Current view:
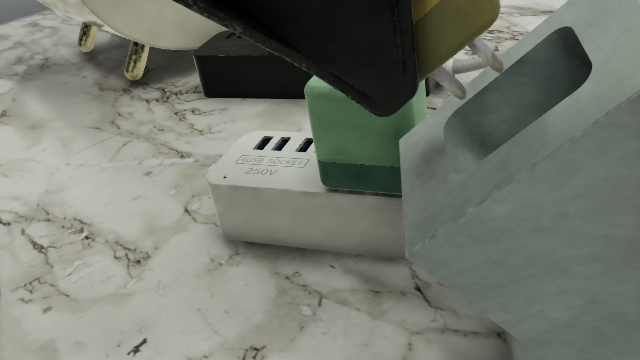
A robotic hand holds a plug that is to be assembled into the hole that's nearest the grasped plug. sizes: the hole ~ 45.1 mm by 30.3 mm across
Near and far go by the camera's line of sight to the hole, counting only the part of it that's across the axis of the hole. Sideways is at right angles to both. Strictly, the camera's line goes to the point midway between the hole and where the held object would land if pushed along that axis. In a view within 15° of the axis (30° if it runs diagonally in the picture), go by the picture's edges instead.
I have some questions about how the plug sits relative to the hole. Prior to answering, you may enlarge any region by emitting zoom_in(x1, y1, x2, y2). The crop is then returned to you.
zoom_in(290, 0, 640, 350)
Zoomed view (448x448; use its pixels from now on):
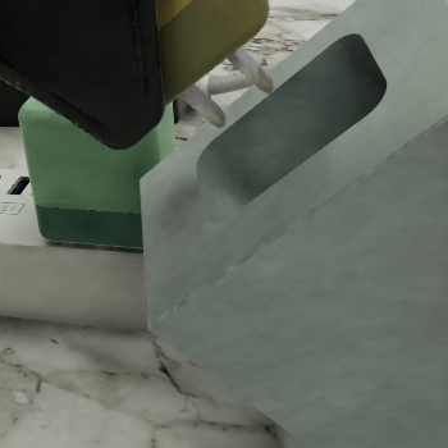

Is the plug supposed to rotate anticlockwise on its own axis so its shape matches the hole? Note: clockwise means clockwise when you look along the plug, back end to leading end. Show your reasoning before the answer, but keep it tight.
Across its leading end, its midline runs from (220, 124) to (274, 85)
Matched to the hole, that would run from (220, 126) to (273, 82)
So it's rolled about 8° clockwise
Final answer: Yes

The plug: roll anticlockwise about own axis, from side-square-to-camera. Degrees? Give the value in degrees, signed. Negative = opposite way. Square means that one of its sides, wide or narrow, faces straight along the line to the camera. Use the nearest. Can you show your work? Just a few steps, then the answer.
Across its leading end, its midline runs from (220, 124) to (274, 85)
Square to the camera, that would run from (222, 130) to (271, 79)
So it's rolled about 24° clockwise
Final answer: -24

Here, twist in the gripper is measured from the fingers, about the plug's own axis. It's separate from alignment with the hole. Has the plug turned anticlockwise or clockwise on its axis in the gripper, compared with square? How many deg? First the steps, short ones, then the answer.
Across its leading end, its midline runs from (220, 124) to (274, 85)
Square in the fingers, that would run from (220, 126) to (273, 82)
So it's rolled about 8° clockwise
Final answer: Clockwise, 8 degrees

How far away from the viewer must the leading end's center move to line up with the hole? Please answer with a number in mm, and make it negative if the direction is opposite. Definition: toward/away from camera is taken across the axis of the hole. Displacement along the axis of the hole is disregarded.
-2.7

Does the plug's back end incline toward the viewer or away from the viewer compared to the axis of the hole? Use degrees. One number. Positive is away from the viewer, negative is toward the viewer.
+2

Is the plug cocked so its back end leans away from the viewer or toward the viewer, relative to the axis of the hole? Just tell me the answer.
Away
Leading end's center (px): (246, 105)
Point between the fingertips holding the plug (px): (166, 60)
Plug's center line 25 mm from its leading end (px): (162, 28)
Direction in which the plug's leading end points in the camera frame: [0.76, 0.56, 0.34]
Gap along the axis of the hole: 8.3 mm
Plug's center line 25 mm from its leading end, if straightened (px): (163, 28)
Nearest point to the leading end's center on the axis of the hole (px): (255, 105)
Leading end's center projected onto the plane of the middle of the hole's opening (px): (272, 128)
